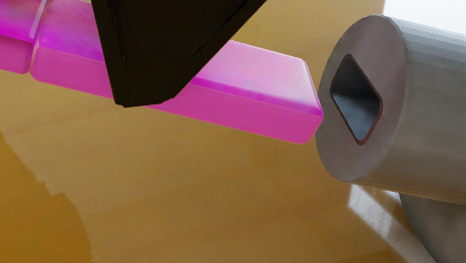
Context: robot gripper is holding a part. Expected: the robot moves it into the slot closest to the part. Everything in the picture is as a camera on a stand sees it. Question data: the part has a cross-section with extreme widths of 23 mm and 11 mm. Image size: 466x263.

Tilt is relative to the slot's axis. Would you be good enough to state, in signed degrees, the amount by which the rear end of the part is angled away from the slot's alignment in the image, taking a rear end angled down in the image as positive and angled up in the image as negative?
-2°
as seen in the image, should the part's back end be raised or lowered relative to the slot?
it should be lowered.
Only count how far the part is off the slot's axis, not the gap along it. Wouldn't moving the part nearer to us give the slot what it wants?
No
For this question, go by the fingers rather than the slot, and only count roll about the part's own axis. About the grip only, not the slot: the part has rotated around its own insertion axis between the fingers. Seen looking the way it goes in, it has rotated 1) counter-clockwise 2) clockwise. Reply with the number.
2
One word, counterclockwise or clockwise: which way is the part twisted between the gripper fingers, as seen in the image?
clockwise
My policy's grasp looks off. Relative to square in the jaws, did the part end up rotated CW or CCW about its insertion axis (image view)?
CW
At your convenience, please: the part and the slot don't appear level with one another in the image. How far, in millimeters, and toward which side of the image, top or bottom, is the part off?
Toward the bottom, 3.4 mm
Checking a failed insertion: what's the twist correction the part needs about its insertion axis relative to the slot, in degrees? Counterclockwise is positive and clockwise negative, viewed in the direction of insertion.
8°
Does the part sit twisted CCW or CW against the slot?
It sits twisted 8° CW.
